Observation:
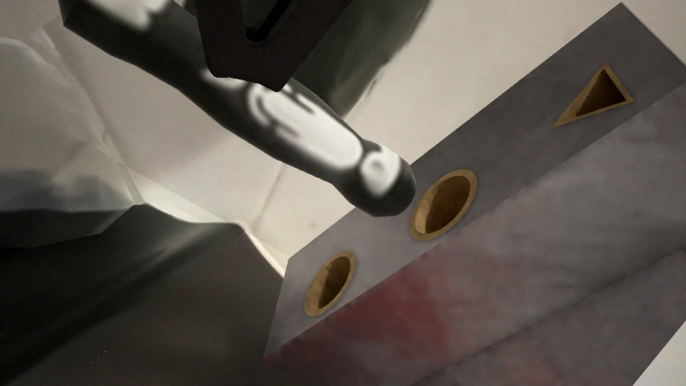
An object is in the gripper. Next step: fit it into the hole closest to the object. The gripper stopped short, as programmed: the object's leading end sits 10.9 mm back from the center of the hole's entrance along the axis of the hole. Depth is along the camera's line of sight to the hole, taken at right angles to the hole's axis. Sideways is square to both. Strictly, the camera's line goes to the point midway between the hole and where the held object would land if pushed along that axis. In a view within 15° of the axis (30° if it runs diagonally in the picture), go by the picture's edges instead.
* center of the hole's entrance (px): (441, 204)
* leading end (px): (400, 196)
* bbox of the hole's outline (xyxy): [415, 175, 470, 233]
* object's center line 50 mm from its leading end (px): (269, 108)
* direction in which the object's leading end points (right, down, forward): [0.75, 0.47, 0.47]
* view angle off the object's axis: 57°
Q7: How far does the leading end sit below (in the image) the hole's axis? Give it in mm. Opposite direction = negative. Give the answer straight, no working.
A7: 7
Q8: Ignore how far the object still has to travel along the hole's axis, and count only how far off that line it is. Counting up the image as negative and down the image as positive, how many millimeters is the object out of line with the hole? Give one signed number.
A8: +7 mm
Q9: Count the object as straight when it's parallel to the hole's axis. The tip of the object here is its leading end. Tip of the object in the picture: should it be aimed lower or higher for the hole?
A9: lower
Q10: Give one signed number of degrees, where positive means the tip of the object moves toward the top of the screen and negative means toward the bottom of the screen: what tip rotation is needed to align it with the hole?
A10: -5
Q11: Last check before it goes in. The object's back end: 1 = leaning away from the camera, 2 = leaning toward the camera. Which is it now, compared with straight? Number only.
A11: 2
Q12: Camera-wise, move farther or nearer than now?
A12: Nearer
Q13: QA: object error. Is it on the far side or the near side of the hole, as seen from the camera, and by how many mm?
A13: Far side, 3 mm
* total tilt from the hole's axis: 10°
